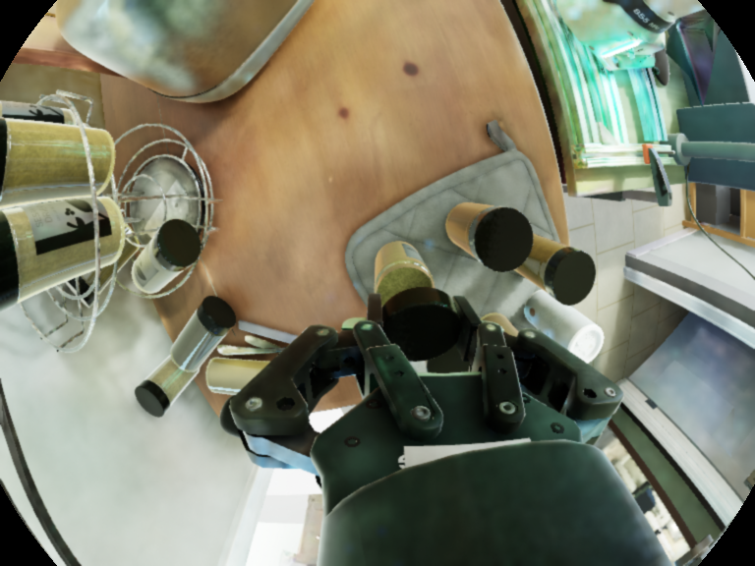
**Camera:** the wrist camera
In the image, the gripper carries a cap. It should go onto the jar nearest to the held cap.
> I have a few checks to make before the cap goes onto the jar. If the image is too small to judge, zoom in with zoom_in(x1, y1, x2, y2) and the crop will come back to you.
zoom_in(330, 210, 490, 370)
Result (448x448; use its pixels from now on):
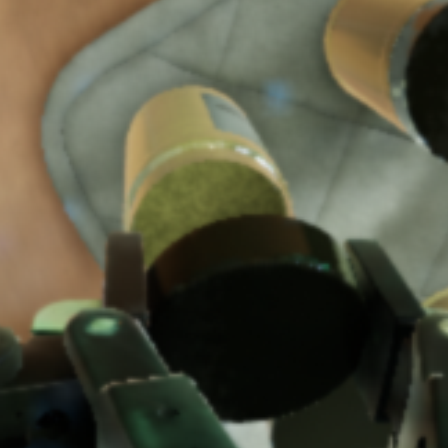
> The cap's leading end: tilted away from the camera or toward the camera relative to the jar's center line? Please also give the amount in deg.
toward, 17.8°
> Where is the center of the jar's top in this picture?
[210, 228]
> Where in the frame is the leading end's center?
[247, 301]
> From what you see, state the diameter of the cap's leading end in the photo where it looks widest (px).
222 px
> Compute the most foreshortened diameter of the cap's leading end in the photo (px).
158 px
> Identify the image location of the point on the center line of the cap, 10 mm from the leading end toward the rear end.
[254, 337]
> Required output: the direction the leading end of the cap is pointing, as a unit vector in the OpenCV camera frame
[-0.04, -0.59, 0.81]
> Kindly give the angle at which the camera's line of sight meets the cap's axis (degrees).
44.2°
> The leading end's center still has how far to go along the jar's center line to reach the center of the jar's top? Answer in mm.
42.9 mm
